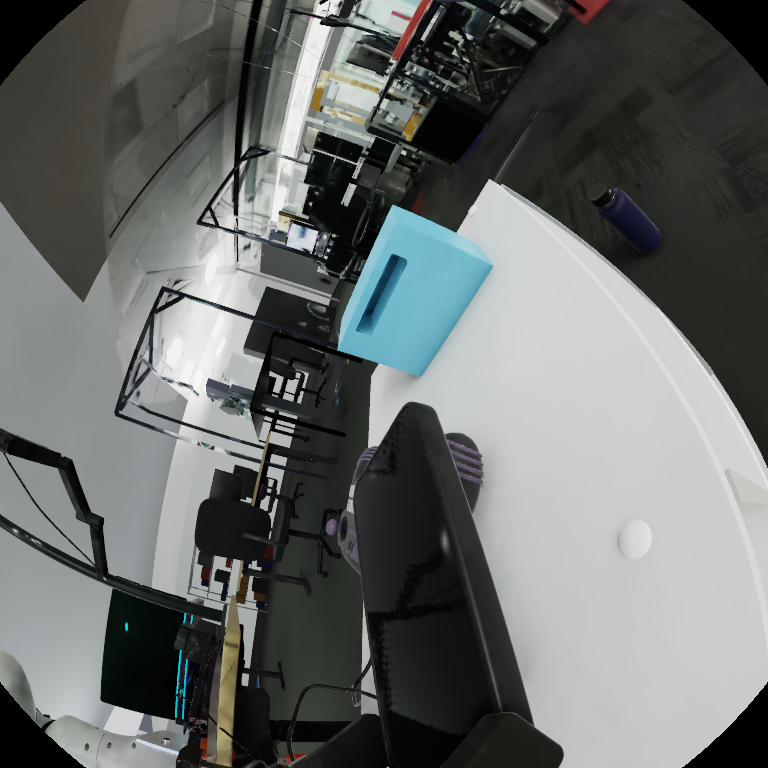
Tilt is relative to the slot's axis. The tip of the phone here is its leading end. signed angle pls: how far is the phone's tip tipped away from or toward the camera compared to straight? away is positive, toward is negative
+4°
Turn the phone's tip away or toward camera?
toward
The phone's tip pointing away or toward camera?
away
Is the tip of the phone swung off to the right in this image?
No.
